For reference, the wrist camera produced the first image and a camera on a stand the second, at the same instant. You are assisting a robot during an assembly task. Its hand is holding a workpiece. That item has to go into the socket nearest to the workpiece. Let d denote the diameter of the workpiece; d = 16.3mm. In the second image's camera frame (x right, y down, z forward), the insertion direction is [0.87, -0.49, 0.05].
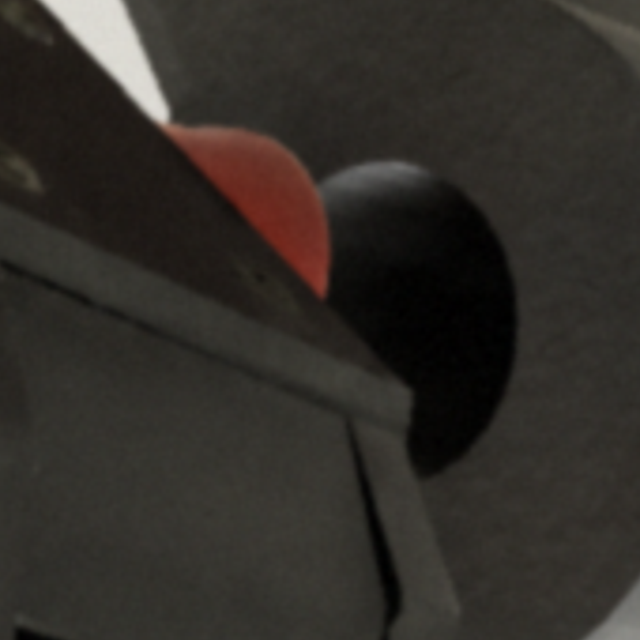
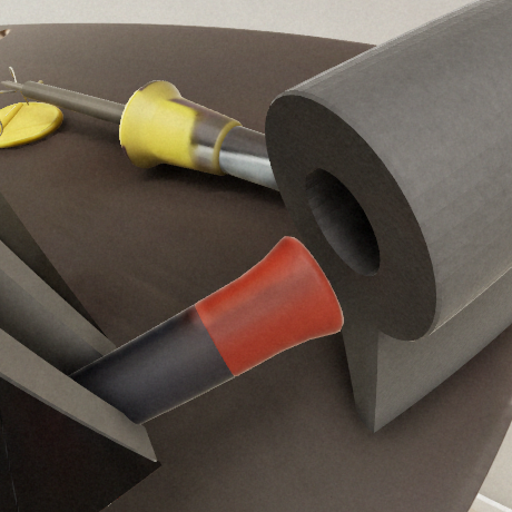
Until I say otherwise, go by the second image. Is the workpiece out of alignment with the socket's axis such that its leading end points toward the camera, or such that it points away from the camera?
Toward

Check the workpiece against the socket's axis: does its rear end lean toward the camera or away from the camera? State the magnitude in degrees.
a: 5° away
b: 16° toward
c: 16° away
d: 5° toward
a
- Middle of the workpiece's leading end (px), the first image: (219, 269)
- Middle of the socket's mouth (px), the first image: (377, 322)
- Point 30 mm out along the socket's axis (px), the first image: (19, 231)
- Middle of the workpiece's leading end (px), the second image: (316, 281)
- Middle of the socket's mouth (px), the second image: (340, 223)
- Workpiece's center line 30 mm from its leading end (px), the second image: (140, 380)
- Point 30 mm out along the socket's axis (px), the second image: (168, 325)
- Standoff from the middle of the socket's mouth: 7.8 mm
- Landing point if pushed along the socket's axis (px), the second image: (357, 255)
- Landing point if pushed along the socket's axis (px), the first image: (304, 291)

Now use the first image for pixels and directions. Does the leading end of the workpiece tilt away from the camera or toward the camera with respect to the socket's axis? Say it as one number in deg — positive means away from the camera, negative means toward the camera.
0

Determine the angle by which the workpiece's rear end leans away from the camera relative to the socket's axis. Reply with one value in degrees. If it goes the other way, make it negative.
0

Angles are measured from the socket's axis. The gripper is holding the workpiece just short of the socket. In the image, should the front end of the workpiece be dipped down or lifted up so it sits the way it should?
up

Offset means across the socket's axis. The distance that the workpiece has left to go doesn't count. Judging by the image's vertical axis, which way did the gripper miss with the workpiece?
Up

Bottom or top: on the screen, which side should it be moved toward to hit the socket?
bottom
